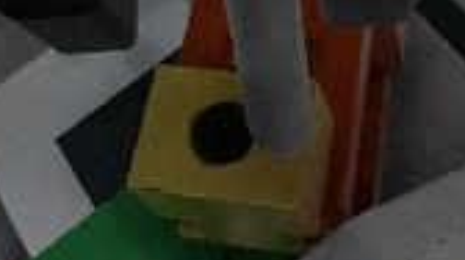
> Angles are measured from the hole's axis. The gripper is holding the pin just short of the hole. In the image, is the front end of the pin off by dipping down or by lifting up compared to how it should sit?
down
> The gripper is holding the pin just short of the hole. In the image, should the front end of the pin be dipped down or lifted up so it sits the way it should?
up
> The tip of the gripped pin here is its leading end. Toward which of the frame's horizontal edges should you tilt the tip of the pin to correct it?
Toward the top edge
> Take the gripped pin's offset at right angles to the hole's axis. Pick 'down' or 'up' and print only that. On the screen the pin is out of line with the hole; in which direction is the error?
down
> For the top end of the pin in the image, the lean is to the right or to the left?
right
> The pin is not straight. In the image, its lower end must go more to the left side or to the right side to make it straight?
right
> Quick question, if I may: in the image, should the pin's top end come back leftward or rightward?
It should come back 7° leftward.
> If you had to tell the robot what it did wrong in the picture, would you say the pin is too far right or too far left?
I'd say it's too far right.
